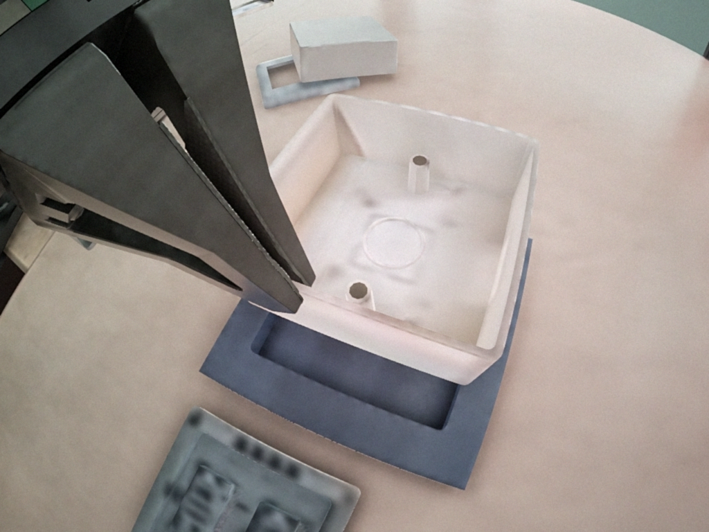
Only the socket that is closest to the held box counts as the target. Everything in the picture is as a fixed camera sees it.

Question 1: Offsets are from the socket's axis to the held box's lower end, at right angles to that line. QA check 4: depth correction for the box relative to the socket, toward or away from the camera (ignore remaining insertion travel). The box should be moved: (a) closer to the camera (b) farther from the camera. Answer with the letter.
a

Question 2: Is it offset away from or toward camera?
Away

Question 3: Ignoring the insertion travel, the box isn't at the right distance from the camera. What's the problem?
It's too far from the camera.

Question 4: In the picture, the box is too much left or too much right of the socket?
Too much right

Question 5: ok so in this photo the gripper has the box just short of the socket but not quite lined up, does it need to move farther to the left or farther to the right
farther to the left
